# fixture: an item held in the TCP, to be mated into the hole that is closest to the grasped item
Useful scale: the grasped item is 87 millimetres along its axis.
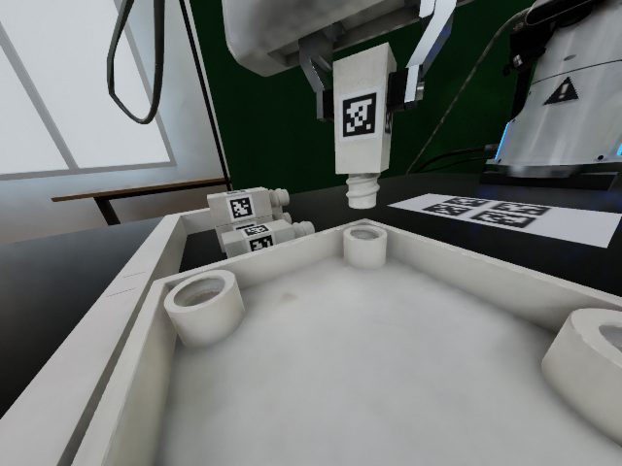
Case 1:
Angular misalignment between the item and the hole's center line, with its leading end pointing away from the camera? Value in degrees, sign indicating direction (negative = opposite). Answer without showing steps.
0
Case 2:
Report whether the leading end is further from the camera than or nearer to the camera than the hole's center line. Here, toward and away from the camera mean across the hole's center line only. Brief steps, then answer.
Leading end at (361, 205), hole at (365, 232)
Gap along the axis ≈ 18.9 mm
Pushed straight in, it lands at (361, 228)
Its miss has a component of 4.3 px further from the camera
Scale that way ≈ 0.47 px/mm
Offset = 4.3 / 0.47 = 9.1 mm
Final answer: Further
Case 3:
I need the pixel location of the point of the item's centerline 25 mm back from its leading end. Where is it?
(362, 172)
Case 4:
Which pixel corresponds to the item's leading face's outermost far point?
(362, 202)
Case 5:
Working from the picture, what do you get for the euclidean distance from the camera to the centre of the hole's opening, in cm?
14.6 cm
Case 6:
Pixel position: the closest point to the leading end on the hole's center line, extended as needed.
(366, 209)
